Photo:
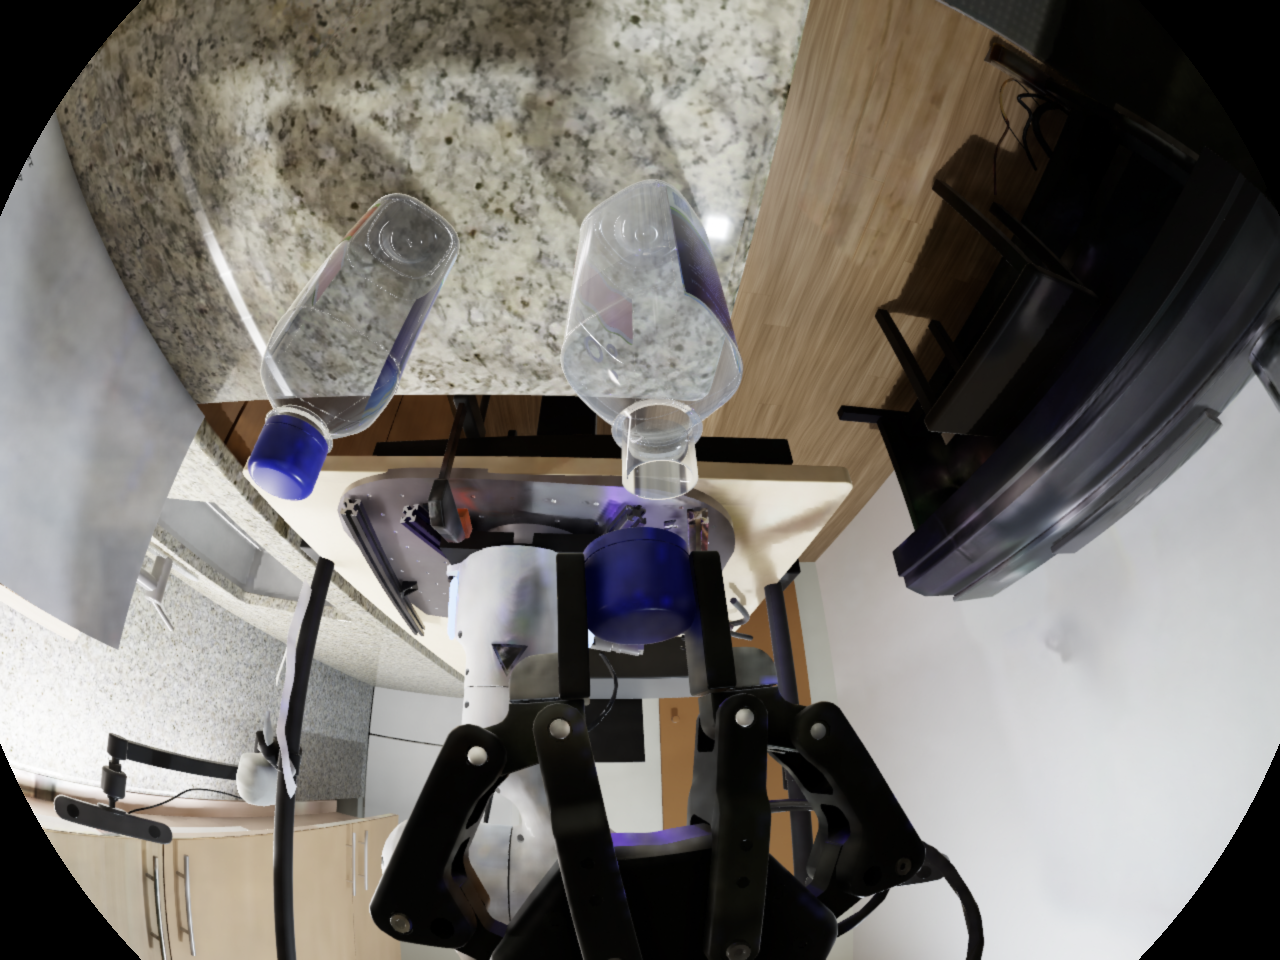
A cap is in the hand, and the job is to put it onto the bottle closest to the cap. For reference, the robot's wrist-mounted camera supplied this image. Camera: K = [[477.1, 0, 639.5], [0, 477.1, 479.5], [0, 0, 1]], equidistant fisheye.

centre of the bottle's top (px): (660, 479)
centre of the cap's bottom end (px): (635, 556)
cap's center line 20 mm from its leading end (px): (641, 621)
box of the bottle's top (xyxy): [621, 457, 698, 499]
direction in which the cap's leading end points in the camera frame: [-0.08, -0.76, 0.64]

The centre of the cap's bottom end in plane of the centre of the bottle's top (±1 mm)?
no
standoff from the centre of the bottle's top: 30.5 mm
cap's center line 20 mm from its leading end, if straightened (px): (637, 624)
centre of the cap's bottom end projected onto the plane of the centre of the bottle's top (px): (634, 468)

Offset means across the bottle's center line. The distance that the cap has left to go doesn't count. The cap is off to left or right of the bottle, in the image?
Left

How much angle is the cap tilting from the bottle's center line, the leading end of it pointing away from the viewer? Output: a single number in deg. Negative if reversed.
7

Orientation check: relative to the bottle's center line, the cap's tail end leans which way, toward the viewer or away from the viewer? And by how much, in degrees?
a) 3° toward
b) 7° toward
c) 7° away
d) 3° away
b

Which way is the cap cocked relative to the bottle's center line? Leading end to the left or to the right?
left

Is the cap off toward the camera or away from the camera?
toward the camera

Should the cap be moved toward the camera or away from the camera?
away from the camera
